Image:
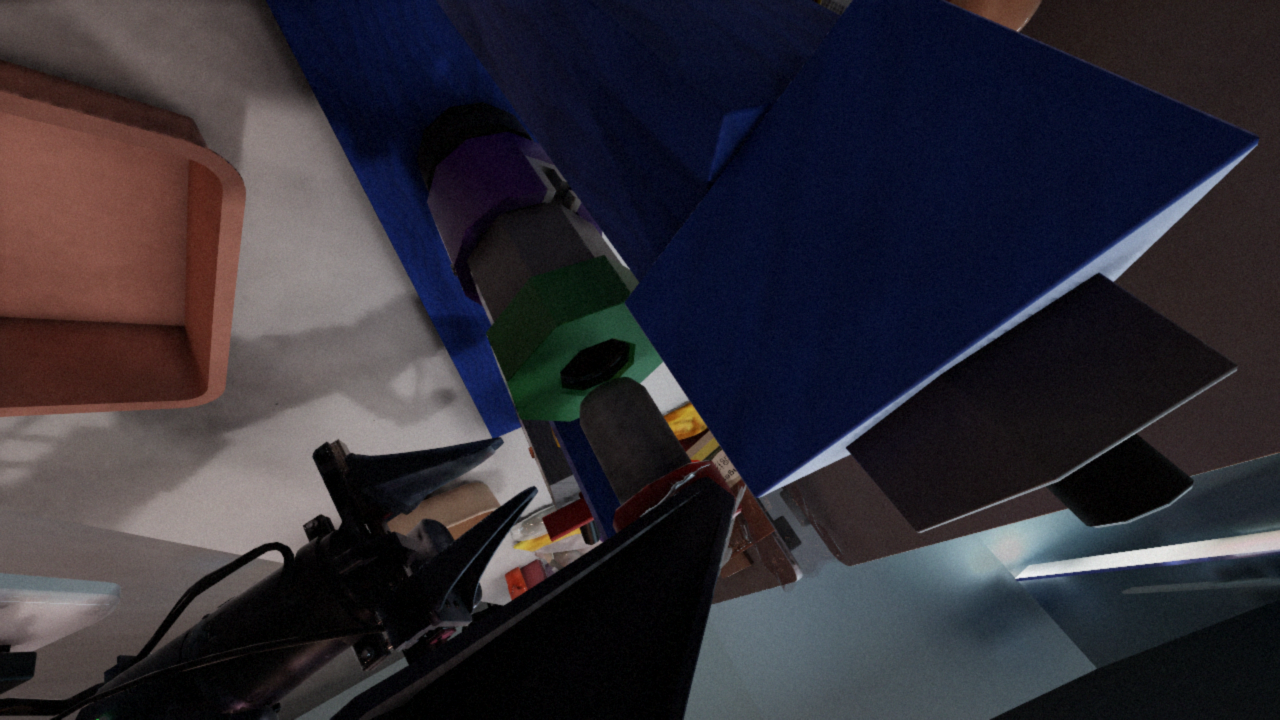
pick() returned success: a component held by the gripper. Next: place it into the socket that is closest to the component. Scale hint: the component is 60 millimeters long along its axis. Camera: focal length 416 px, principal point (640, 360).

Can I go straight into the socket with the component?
Not yet. Move the component 0.0019 m right and 0.0024 m farther from the camera. Then guide it straight in.
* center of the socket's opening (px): (597, 367)
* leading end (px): (607, 395)
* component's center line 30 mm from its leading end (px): (650, 472)
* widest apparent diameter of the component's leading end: 65 px
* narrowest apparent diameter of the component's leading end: 27 px
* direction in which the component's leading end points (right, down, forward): [-0.48, -0.75, 0.45]
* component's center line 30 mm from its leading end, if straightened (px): (650, 472)
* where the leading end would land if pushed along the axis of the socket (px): (591, 367)
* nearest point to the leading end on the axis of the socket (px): (613, 395)
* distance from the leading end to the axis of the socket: 0.0031 m
